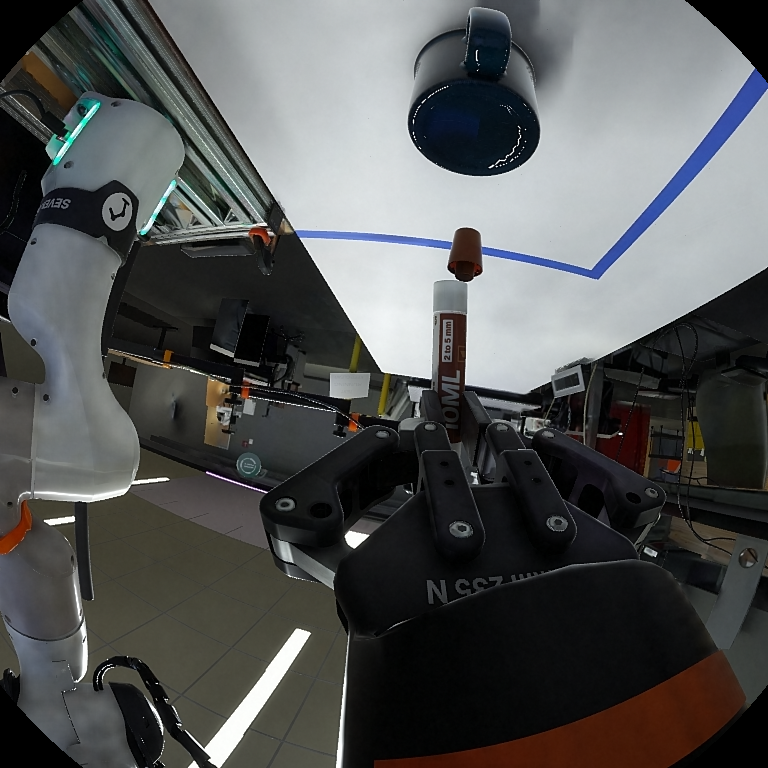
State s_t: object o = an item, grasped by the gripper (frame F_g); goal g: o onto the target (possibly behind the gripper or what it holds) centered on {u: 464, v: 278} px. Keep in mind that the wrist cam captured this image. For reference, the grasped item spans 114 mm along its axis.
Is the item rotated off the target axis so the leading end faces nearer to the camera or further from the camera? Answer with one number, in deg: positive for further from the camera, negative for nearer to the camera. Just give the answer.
-13.0

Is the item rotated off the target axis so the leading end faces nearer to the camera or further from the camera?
Nearer
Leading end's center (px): (450, 283)
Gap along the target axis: 3.9 mm
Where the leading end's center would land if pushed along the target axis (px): (451, 277)
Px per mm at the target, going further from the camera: 0.9

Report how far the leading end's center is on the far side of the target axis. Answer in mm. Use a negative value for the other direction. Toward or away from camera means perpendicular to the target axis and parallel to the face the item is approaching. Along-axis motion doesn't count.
0.7

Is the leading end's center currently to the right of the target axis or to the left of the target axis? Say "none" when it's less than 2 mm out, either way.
Left

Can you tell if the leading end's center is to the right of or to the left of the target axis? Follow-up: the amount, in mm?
Left, 6.7 mm
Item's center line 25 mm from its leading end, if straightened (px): (445, 328)

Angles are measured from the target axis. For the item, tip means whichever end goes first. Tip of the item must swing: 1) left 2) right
2

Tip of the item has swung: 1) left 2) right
1
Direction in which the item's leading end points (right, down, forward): [0.03, -1.00, -0.07]
